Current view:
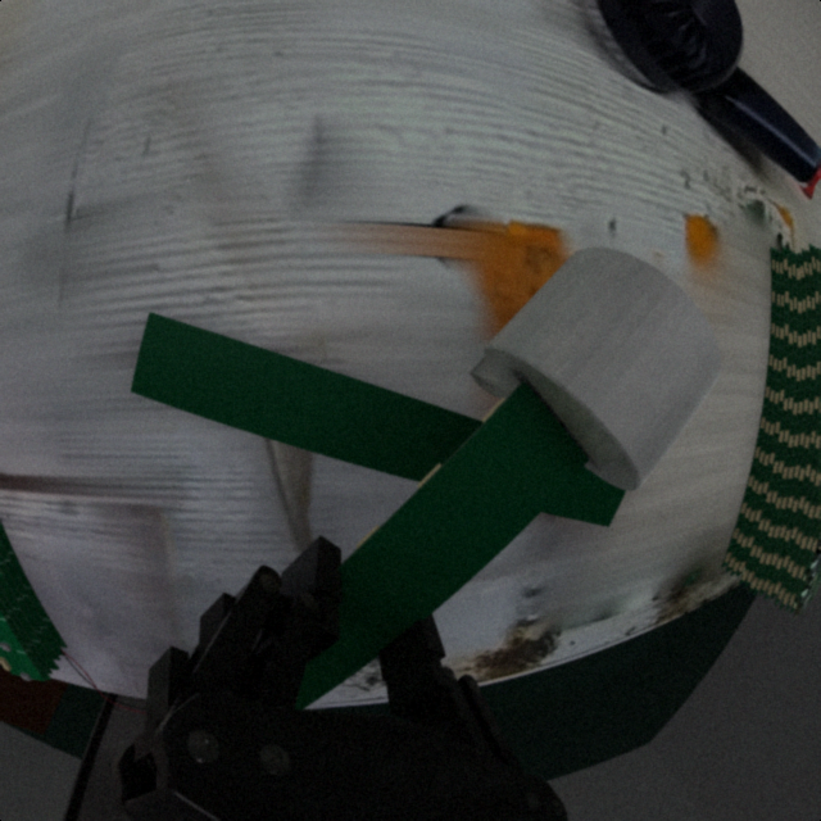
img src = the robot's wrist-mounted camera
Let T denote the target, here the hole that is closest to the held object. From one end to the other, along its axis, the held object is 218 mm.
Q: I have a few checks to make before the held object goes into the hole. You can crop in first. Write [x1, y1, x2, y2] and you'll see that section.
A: [360, 320, 710, 670]
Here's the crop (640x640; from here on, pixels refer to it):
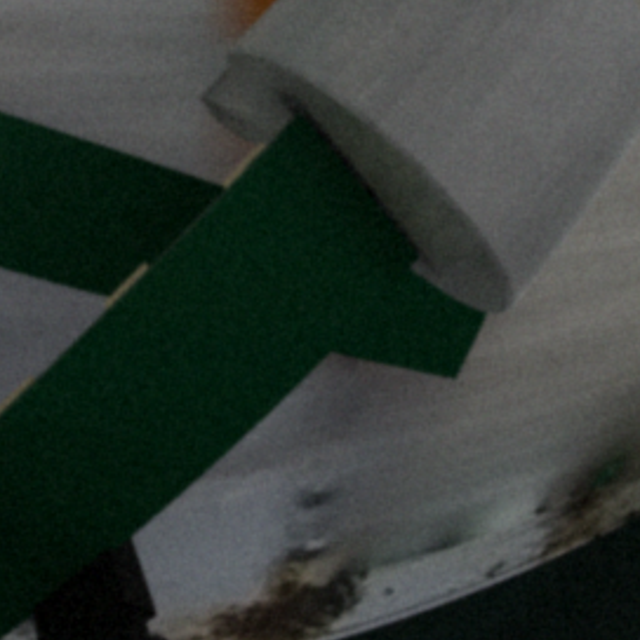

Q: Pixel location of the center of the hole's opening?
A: [362, 187]

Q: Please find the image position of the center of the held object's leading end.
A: [361, 186]

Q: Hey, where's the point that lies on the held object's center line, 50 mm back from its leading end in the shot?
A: [107, 441]

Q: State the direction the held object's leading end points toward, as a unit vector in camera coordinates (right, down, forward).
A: [0.69, -0.72, -0.04]

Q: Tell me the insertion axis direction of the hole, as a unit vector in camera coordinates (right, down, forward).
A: [0.69, -0.72, -0.03]

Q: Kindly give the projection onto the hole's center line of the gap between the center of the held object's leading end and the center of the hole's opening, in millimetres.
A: 0 mm

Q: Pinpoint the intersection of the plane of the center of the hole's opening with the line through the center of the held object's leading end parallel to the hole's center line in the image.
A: [363, 184]

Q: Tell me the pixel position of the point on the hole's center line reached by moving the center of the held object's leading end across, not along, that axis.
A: [360, 189]
